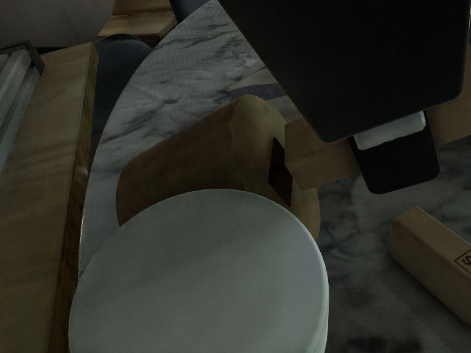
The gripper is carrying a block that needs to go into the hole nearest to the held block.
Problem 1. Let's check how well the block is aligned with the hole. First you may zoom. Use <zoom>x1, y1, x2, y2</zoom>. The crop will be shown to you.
<zoom>200, 70, 370, 240</zoom>
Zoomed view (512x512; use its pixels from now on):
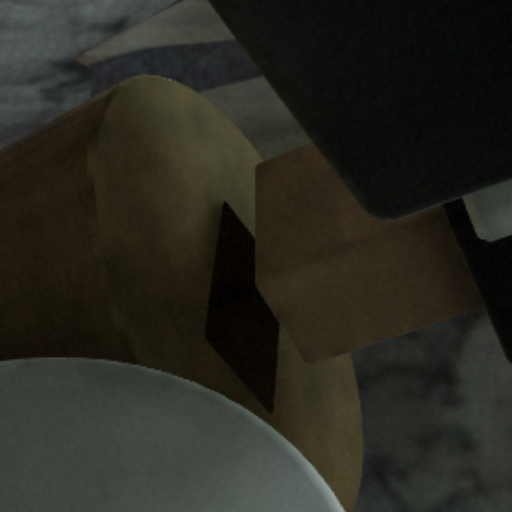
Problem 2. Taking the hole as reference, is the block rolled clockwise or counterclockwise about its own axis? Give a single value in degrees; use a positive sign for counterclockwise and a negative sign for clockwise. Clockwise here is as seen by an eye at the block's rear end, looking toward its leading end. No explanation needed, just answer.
-1
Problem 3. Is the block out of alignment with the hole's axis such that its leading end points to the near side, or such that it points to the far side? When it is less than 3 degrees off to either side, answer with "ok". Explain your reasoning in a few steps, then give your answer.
Leading end at x=278, y=262
10 mm back along its center line: x=355, y=232
If it were straight, that would be at x=352, y=231
The difference has a component of 3.0 px to the far side
At about 2.56 px/mm, that's 3.0 / 2.56 = 1.2 mm
Its rear end leans asin(1.2 / 10) = 7° that way, so its leading end points to the near side
Answer: near side
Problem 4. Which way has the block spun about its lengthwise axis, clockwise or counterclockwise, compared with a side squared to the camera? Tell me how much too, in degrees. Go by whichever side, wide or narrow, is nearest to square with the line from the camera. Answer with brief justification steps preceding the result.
Across its leading end, its midline runs from x=252, y=219 to x=303, y=302
Square to the camera, that would run from x=257, y=207 to x=299, y=317
So it's rolled about 35° counterclockwise
Answer: 35 degrees counterclockwise
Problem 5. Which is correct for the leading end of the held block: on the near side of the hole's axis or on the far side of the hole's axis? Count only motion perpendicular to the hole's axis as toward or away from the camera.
far side
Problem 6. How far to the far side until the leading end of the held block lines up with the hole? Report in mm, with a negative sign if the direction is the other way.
-1.6
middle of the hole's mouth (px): x=247, y=303
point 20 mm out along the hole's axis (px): x=397, y=244
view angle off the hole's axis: 66 degrees
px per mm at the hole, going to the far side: 3.3
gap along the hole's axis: 5.2 mm
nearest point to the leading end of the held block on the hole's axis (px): x=284, y=288
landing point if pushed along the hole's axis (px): x=242, y=277
